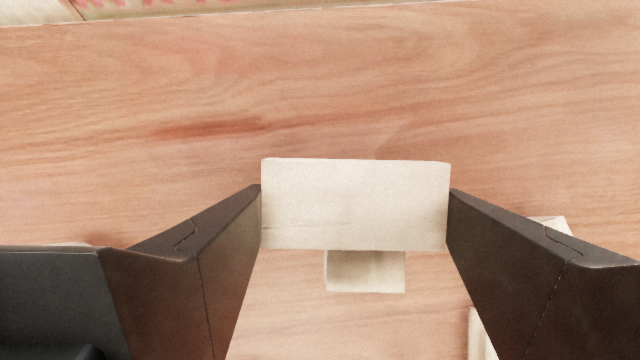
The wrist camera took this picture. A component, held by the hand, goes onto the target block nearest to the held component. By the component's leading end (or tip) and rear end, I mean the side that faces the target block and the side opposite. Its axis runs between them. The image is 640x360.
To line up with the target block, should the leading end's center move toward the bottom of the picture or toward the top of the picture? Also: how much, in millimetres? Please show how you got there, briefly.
Leading end at [350, 199], target block at [366, 252]
Gap along the axis ≈ 5.8 mm
Pushed straight on, it lands at [348, 200]
Its miss has a component of 52.6 px toward the top of the picture
Scale that way ≈ 2.66 px/mm
Offset = 52.6 / 2.66 = 19.8 mm
Answer: 19.8 mm down
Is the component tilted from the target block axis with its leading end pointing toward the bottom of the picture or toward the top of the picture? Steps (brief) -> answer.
Leading end at [350, 199]
10 mm back along its center line: [353, 204]
If it were straight, that would be at [354, 197]
The difference has a component of 7.1 px toward the bottom of the picture
At about 2.99 px/mm, that's 7.1 / 2.99 = 2.4 mm
Its rear end leans asin(2.4 / 10) = 14° that way, so its leading end points toward the top of the picture
Answer: up
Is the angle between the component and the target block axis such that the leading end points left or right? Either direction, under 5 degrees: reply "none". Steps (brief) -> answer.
Leading end at [350, 199]
10 mm back along its center line: [353, 204]
If it were straight, that would be at [354, 197]
The difference has a component of 0.4 px left
At about 2.98 px/mm, that's 0.4 / 2.98 = 0.1 mm
Its rear end leans asin(0.1 / 10) = 1° that way, so its leading end points right
Answer: none
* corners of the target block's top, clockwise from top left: [326, 212], [405, 213], [406, 294], [325, 293]
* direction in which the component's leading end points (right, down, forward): [-0.01, -0.12, 0.99]
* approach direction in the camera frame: [-0.02, 0.12, 0.99]
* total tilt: 14 degrees
